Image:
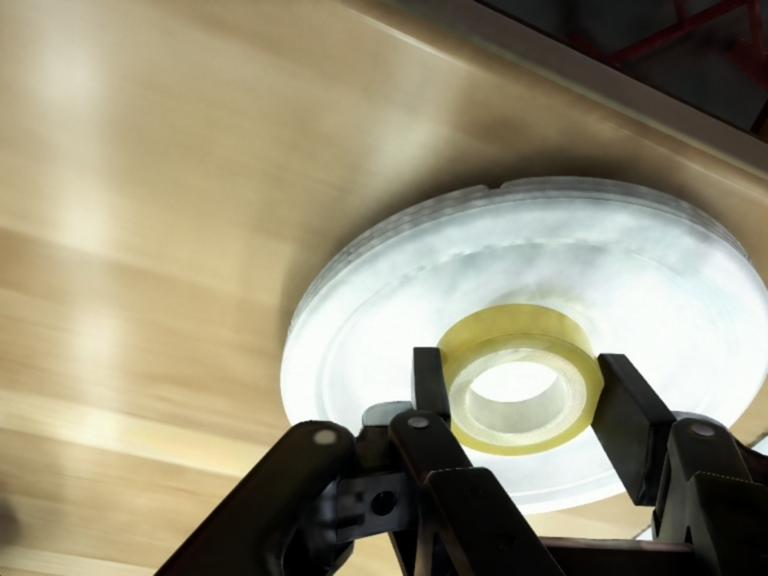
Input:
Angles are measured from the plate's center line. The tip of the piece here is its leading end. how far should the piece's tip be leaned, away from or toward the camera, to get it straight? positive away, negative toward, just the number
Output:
-8°
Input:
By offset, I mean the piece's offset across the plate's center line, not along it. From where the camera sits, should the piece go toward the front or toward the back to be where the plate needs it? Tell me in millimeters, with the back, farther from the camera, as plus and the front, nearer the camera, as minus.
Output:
+27.0 mm
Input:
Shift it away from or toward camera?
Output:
Away
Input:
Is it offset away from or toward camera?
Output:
Toward
